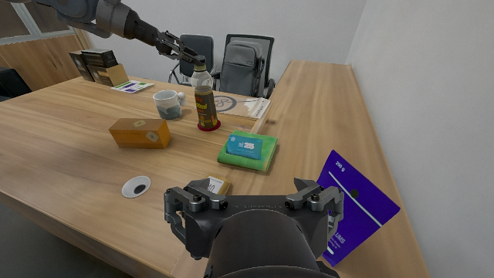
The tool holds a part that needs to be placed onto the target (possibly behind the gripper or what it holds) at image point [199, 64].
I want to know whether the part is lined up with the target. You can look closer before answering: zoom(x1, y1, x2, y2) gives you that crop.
zoom(140, 20, 240, 120)
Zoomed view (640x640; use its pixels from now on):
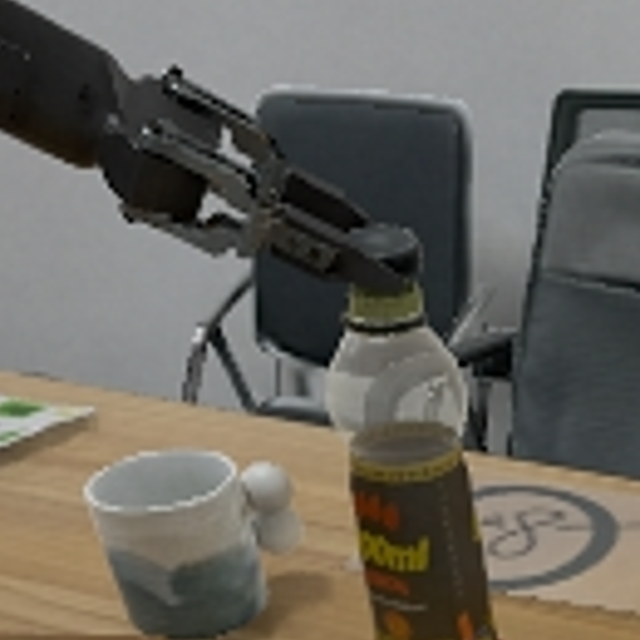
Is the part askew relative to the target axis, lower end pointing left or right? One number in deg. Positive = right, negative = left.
0
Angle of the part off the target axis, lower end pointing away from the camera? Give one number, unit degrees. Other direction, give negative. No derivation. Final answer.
7
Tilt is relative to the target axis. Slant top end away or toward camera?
away
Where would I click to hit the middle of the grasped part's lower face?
(381, 267)
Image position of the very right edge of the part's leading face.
(423, 264)
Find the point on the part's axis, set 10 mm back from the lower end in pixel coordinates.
(377, 246)
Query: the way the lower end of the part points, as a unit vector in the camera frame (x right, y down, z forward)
[-0.04, 0.69, 0.72]
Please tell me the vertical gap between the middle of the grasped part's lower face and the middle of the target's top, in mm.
10.1 mm
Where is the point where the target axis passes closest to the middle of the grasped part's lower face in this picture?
(380, 267)
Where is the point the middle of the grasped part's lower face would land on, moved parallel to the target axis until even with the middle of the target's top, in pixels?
(384, 288)
